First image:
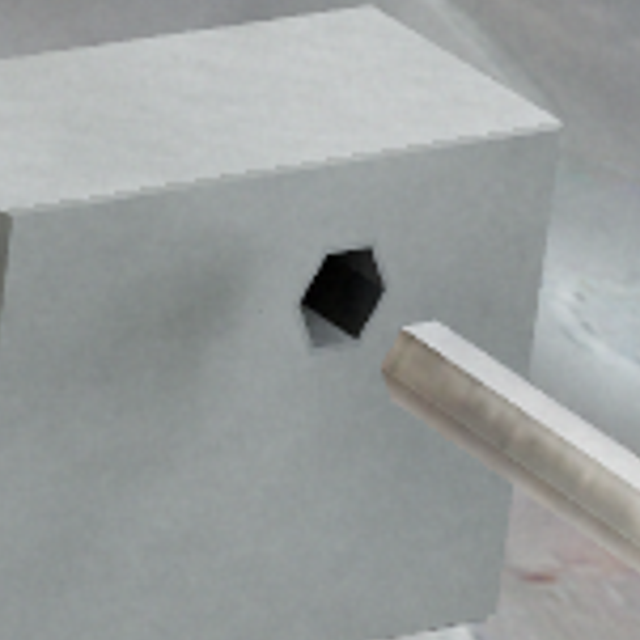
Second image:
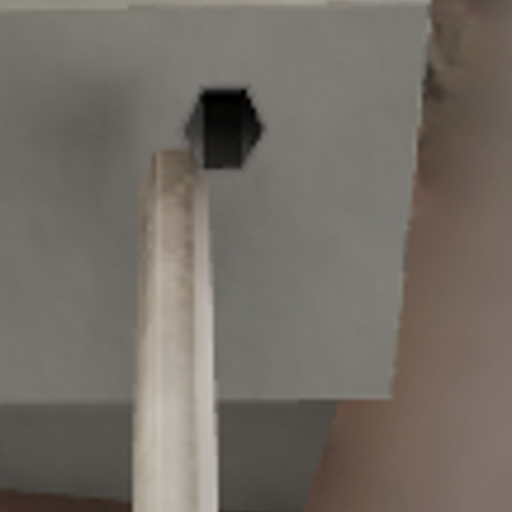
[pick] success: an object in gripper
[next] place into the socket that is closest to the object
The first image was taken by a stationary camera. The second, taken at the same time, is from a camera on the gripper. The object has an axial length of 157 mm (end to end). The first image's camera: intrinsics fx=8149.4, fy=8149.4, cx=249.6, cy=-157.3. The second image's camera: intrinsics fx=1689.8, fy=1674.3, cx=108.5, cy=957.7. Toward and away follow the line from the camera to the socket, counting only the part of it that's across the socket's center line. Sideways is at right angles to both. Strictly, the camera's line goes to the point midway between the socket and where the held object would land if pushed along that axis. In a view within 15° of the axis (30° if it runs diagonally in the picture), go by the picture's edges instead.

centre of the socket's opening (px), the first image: (342, 297)
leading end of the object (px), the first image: (413, 359)
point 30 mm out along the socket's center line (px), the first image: (612, 475)
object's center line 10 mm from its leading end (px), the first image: (505, 423)
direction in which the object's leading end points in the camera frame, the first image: [-0.58, -0.36, 0.73]
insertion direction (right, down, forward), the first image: [-0.57, -0.34, 0.75]
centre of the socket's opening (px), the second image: (223, 130)
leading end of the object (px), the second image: (173, 179)
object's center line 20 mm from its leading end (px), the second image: (174, 306)
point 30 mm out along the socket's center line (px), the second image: (225, 298)
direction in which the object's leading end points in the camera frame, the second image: [0.02, -0.78, 0.63]
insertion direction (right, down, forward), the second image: [0.04, -0.76, 0.65]
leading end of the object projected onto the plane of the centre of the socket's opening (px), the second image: (175, 109)
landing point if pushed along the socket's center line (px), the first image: (294, 281)

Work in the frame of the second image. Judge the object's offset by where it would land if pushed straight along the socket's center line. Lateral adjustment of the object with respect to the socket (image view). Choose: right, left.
Right

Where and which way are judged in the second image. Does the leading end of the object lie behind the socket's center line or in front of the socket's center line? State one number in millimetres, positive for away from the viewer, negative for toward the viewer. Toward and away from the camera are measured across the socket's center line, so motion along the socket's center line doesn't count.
-2

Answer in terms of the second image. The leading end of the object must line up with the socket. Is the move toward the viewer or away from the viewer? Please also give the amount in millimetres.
away, 2 mm

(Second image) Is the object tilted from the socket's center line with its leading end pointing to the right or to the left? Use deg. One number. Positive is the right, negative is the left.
-1

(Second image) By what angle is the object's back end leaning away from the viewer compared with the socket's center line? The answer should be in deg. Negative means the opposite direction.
2

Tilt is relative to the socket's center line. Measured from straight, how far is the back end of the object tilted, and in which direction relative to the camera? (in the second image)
2°, away from the camera

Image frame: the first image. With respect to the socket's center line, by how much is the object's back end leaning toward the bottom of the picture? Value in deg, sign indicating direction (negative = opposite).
1
